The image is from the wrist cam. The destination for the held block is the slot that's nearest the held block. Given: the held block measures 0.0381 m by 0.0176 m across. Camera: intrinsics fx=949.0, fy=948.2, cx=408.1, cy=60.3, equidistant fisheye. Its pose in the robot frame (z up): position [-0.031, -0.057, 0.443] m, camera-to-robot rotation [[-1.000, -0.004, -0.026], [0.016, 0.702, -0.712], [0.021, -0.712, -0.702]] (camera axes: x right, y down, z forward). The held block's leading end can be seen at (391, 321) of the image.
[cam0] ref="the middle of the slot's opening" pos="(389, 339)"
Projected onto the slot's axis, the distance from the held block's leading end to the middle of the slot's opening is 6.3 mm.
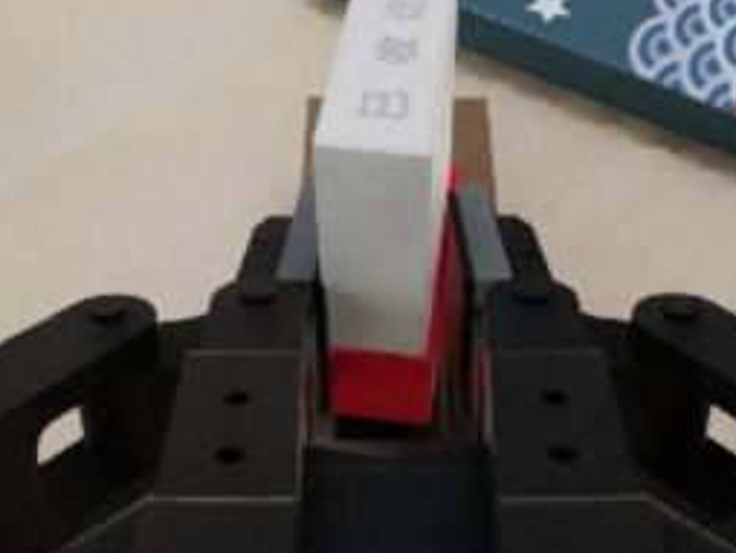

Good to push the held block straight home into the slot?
No. Turn the held block 8 degrees counterclockwise, as seen from its rear end. Then push it straight in.
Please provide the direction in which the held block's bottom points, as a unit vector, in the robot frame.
[0.00, 0.01, -1.00]
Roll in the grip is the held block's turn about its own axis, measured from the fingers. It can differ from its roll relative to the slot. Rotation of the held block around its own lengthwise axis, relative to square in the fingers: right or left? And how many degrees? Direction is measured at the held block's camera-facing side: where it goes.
8 degrees left
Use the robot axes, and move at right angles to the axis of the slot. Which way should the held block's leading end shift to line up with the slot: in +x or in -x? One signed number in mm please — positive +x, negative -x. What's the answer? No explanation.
0.2
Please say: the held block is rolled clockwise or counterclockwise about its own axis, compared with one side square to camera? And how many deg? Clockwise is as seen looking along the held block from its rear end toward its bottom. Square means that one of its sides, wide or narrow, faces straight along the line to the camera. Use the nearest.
8 degrees clockwise
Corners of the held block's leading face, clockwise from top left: (358, 228), (452, 238), (428, 425), (321, 411)
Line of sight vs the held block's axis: 30 degrees
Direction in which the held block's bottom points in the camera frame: [-0.02, 0.72, 0.69]
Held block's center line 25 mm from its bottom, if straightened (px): (392, 240)
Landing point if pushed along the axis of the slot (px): (390, 338)
